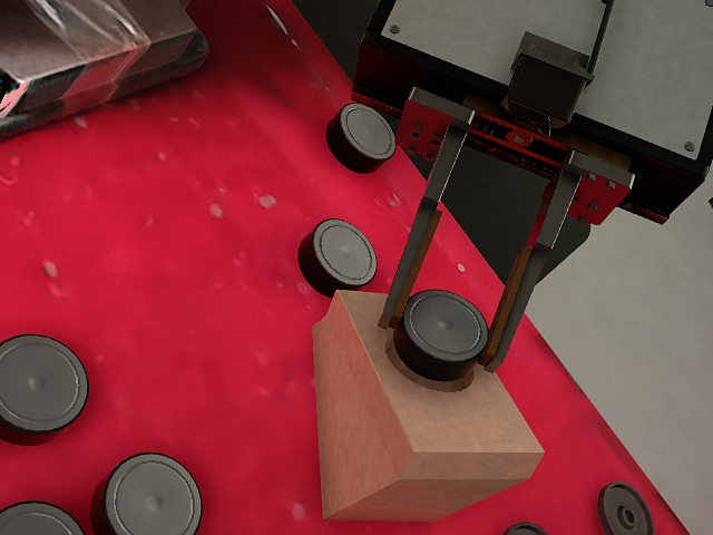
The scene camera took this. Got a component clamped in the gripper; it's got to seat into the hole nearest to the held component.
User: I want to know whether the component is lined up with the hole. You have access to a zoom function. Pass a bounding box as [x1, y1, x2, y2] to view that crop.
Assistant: [320, 280, 490, 450]
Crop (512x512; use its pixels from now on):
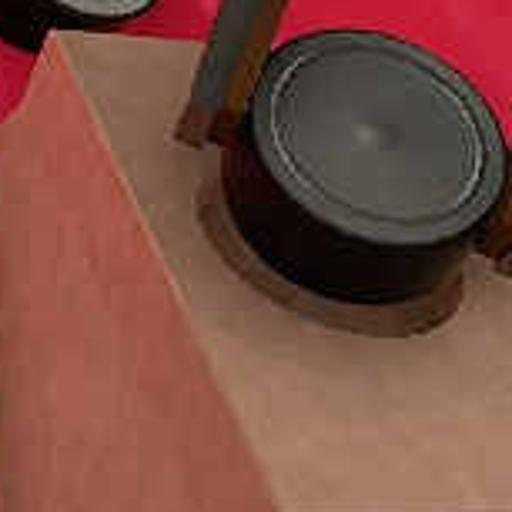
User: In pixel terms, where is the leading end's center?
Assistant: (345, 198)
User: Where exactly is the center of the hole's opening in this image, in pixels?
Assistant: (330, 239)
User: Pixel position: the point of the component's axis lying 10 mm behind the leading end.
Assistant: (369, 152)
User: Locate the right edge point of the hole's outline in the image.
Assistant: (462, 302)
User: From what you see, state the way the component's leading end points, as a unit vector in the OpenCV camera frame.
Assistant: [-0.24, 0.65, 0.72]
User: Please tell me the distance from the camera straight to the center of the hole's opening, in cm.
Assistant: 36.0 cm
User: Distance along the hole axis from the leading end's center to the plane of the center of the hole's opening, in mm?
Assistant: 6.4 mm
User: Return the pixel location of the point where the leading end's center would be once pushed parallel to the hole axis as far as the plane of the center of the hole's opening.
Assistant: (327, 236)
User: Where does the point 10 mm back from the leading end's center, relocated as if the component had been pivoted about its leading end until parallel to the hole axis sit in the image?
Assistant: (374, 138)
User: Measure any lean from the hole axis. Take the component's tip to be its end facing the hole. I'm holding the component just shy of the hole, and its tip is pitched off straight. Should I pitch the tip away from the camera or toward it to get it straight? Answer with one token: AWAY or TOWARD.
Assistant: TOWARD
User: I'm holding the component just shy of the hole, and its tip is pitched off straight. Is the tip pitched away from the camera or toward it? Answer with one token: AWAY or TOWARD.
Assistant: AWAY
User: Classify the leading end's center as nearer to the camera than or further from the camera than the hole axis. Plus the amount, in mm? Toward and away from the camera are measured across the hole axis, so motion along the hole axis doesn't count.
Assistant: 0.3 mm further
